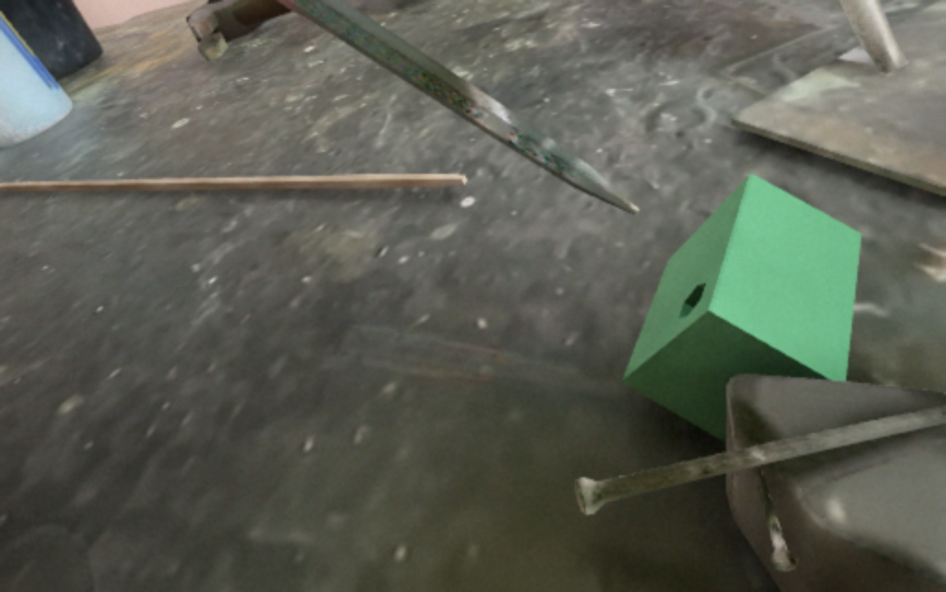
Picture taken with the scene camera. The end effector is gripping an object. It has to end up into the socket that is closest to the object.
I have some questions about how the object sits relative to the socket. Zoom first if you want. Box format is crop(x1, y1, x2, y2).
crop(500, 80, 850, 430)
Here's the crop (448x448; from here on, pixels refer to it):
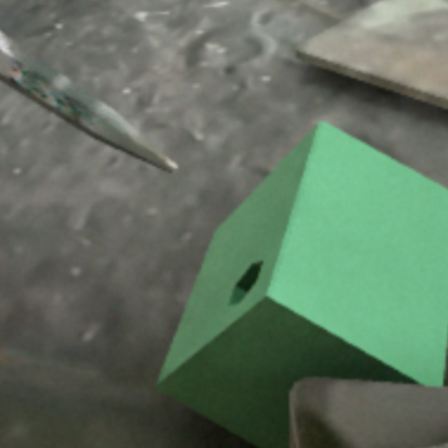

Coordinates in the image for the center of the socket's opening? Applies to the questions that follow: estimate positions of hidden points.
[245, 283]

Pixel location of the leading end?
[174, 170]

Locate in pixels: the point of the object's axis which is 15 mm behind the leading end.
[86, 113]

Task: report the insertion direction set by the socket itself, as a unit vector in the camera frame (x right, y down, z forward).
[0.86, 0.50, -0.06]

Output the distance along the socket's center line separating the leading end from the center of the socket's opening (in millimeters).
16

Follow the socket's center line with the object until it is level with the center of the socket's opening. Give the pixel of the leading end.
[275, 226]

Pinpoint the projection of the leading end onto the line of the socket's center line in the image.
[143, 225]

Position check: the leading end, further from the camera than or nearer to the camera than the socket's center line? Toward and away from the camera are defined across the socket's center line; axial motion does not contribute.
Further

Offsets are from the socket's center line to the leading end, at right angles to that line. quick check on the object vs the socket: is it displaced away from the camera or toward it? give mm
away from the camera, 3 mm

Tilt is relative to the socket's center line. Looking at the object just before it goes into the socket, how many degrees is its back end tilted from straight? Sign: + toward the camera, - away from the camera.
-4.5°

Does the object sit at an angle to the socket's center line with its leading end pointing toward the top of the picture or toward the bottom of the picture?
Down

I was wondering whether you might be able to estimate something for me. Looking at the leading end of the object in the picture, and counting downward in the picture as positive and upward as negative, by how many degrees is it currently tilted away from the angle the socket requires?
+3.6°

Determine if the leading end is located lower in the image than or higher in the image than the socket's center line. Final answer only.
Higher

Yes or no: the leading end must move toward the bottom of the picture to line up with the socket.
Yes

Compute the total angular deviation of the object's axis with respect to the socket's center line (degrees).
5.8
